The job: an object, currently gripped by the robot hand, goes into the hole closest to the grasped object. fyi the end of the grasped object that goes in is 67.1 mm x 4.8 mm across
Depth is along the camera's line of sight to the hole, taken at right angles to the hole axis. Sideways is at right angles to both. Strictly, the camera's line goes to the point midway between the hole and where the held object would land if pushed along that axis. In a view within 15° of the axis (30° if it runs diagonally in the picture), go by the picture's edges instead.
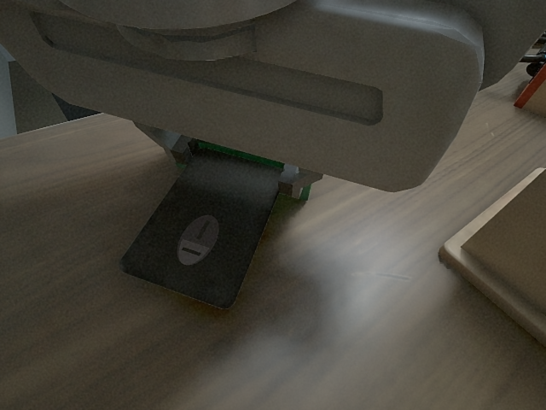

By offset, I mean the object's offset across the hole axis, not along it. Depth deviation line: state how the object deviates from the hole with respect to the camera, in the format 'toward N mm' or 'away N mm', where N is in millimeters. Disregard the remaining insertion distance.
toward 4.7 mm

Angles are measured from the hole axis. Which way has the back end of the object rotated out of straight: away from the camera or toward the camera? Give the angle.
Away from the camera, 4°

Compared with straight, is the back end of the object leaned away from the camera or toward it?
Away from the camera

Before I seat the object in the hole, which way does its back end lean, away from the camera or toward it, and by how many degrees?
Away from the camera, by 4 degrees.
